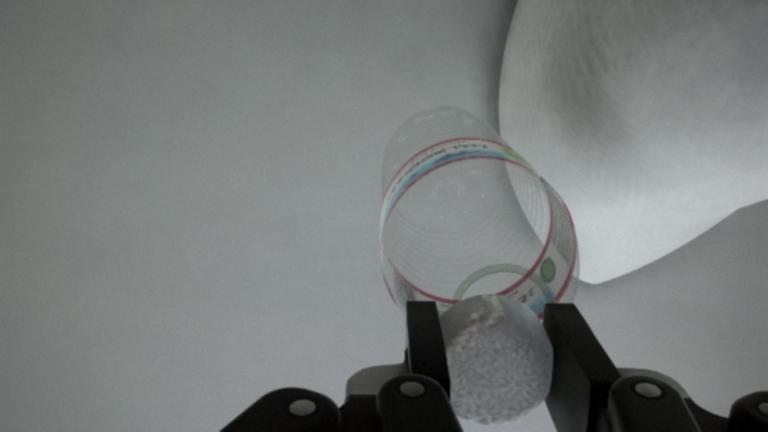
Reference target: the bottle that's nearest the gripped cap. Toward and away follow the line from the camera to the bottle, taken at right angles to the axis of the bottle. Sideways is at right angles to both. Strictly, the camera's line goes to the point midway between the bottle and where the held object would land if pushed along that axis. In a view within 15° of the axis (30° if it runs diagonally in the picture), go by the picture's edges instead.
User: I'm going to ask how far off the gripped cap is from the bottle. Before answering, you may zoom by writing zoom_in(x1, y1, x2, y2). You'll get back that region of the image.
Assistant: zoom_in(400, 192, 640, 432)
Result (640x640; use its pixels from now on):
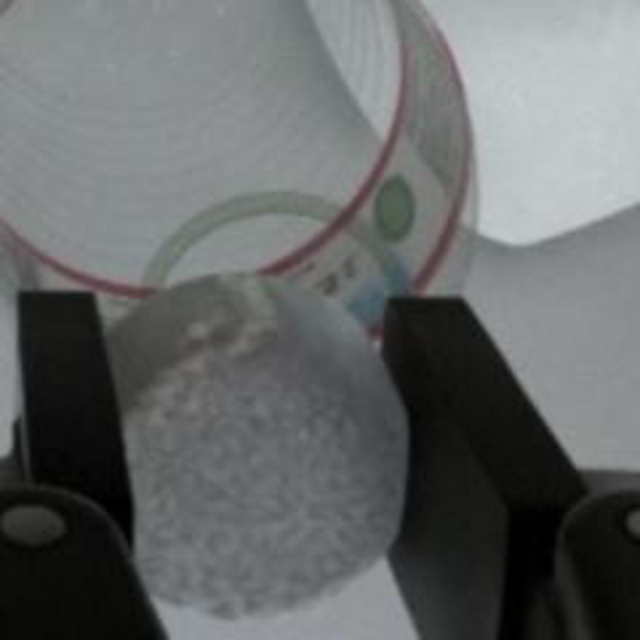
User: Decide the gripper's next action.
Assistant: Shift the gripped cap 6.6 mm right and 2.9 mm away from the camera. Then slide it straight on.
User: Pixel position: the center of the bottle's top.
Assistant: (291, 372)
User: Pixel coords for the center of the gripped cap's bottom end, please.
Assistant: (231, 419)
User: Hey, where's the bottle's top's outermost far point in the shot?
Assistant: (327, 472)
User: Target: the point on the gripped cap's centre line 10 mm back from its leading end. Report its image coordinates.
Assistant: (249, 474)
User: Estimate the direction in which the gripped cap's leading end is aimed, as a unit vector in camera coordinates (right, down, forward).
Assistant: [-0.01, -0.27, 0.96]
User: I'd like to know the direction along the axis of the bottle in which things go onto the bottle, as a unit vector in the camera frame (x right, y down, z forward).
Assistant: [-0.01, -0.28, 0.96]
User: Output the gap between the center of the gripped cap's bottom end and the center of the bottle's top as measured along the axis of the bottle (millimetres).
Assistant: 10.3
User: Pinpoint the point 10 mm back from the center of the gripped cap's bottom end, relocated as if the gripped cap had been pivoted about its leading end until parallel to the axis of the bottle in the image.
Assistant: (248, 475)
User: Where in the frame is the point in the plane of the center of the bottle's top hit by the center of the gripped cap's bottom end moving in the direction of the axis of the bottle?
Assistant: (215, 368)
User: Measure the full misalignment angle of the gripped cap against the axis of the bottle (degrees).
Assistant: 1
